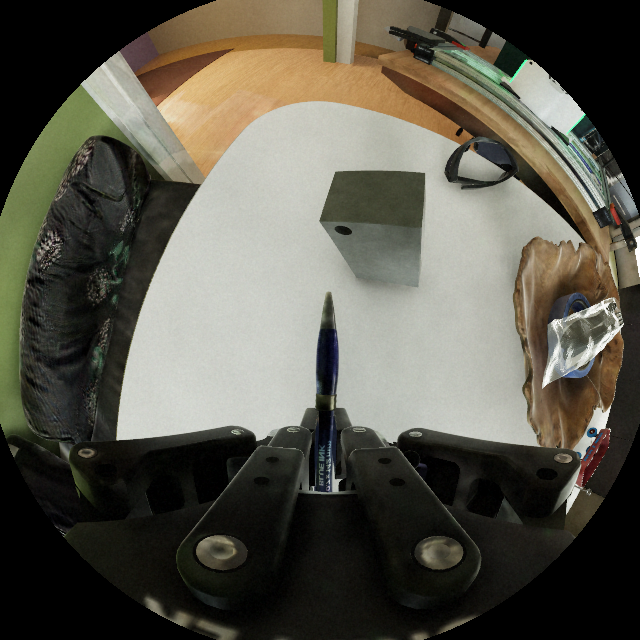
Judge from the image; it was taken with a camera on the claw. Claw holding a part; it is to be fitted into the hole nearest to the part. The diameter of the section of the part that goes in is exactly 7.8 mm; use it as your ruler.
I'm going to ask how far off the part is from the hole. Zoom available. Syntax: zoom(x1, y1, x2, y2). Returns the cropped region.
zoom(240, 170, 420, 350)
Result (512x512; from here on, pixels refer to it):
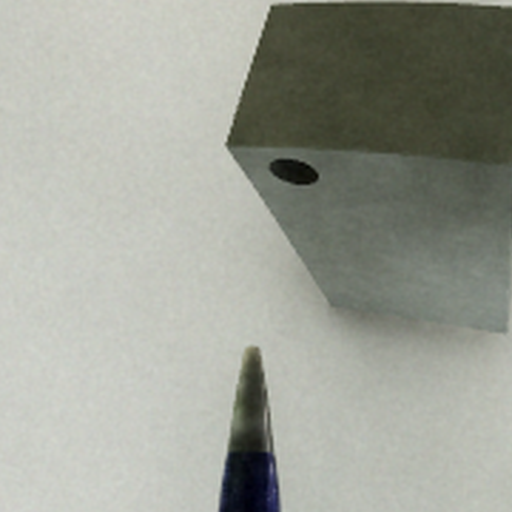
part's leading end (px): [252, 346]
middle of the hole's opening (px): [293, 172]
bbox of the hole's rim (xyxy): [268, 158, 318, 185]
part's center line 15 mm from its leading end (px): [250, 430]
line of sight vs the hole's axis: 61°
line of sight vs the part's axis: 77°
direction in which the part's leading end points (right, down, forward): [0.02, -0.99, 0.11]
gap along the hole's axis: 33.0 mm
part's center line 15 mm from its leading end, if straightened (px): [231, 427]
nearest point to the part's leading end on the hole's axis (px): [250, 338]

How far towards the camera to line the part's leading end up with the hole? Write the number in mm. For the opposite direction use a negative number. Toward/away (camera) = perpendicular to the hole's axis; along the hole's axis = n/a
5.9

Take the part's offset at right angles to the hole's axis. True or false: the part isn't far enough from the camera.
False

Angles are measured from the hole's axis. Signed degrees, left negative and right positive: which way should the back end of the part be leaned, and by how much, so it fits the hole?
-13°

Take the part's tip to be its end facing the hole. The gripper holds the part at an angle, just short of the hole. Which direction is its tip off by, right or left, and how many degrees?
Left, 13 degrees

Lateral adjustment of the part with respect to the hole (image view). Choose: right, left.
Left

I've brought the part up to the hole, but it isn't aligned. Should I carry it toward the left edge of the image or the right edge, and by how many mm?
The left edge, 0.8 mm
